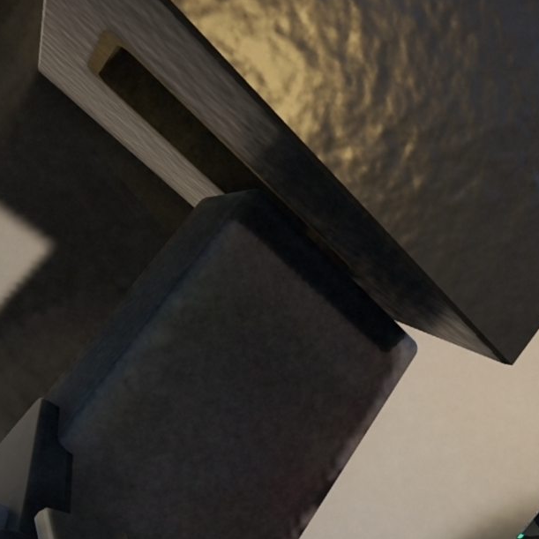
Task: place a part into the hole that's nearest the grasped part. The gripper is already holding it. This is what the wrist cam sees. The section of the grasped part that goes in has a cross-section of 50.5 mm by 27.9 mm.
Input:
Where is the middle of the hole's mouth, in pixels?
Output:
(223, 171)

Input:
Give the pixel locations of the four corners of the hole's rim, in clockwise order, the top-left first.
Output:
(119, 41), (354, 270), (287, 250), (96, 75)

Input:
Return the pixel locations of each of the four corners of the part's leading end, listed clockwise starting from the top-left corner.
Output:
(205, 192), (261, 182), (425, 345), (351, 327)

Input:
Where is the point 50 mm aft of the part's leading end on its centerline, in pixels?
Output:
(171, 471)

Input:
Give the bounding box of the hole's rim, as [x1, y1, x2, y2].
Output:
[96, 41, 354, 270]

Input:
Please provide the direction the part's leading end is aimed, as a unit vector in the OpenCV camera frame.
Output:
[0.57, -0.80, 0.19]

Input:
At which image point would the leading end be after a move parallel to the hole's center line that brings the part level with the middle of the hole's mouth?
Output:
(321, 261)

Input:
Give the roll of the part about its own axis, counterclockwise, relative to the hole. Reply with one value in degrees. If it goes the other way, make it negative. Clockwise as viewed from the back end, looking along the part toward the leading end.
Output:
-0.1

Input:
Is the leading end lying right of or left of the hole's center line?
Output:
Right

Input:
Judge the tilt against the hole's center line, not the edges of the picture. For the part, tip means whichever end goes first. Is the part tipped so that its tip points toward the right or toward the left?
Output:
Its tip points toward the left.

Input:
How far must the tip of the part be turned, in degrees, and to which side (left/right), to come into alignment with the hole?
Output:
1.8 degrees, right

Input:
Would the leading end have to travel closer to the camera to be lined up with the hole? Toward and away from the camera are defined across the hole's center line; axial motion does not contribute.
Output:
Yes

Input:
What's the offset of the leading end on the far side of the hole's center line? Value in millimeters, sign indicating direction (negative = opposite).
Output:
7

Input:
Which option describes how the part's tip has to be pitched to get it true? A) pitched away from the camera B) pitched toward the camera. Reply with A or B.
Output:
B

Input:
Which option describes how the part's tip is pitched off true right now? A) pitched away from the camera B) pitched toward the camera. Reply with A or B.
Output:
A
